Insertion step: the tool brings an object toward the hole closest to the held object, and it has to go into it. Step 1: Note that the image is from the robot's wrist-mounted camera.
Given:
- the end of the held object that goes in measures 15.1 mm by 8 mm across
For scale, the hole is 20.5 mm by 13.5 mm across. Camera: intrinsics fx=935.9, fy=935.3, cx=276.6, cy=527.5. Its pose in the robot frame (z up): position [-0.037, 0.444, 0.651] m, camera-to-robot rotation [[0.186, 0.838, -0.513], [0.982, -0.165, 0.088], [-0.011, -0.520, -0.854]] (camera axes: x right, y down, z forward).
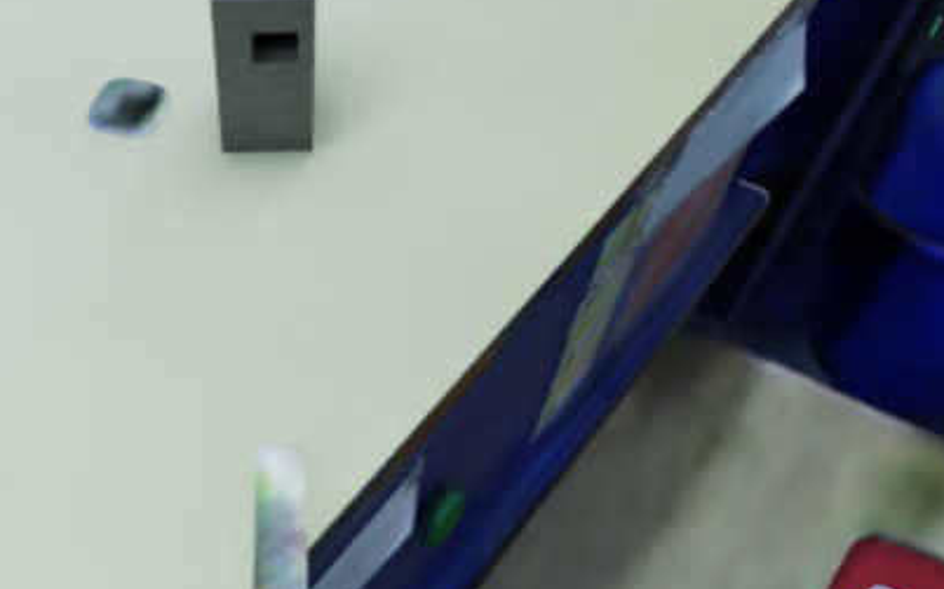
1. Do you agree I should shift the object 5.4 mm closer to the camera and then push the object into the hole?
No. Swing the object's rear end 14° farther from the camera, pivoting on its leading end. Roll it 6° counterclockwise, as seen from its rear end. Then make that move, and slide it straight in.
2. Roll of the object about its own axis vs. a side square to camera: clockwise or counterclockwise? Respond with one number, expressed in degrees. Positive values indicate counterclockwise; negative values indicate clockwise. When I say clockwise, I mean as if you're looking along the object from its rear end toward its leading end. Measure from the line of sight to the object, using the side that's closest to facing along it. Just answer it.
-6
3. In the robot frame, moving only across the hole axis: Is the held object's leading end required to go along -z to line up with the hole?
No
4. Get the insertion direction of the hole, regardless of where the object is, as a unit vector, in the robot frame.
[-0.98, 0.18, 0.00]
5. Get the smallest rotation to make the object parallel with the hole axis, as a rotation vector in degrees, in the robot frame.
[2, 14, -1]
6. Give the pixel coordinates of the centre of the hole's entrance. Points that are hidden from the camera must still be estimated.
[275, 47]
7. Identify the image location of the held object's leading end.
[278, 452]
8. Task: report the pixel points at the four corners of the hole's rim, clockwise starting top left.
[251, 33], [298, 32], [298, 61], [252, 62]
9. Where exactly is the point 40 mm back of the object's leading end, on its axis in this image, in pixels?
[280, 540]
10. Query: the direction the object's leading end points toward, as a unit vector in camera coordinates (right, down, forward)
[-0.01, -0.71, 0.71]
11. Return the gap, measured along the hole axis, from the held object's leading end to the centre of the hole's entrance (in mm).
216.2 mm
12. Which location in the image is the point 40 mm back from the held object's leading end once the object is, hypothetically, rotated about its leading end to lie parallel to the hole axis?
[279, 559]
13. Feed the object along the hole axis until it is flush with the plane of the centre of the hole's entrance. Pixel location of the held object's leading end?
[275, 59]
